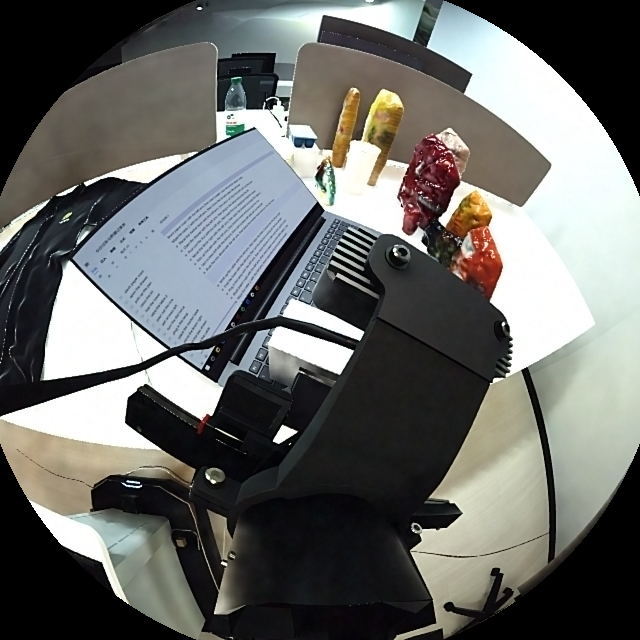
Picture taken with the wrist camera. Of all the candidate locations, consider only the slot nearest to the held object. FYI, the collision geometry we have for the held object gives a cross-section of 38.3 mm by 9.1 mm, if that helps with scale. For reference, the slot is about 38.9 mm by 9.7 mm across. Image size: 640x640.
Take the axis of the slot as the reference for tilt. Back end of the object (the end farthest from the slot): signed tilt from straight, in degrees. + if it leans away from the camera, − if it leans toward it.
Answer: -7°
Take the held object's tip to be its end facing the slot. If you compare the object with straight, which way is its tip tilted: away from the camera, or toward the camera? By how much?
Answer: Away from the camera, 7 degrees
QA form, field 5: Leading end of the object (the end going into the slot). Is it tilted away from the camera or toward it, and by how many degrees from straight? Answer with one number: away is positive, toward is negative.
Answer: 7°
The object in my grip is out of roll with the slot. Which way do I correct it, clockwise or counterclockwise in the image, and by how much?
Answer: Counterclockwise, by 9°.
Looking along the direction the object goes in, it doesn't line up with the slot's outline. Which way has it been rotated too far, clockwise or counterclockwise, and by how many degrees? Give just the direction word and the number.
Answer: clockwise 9
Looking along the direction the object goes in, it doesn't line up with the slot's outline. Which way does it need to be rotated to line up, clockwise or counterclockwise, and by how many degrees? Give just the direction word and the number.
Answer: counterclockwise 9
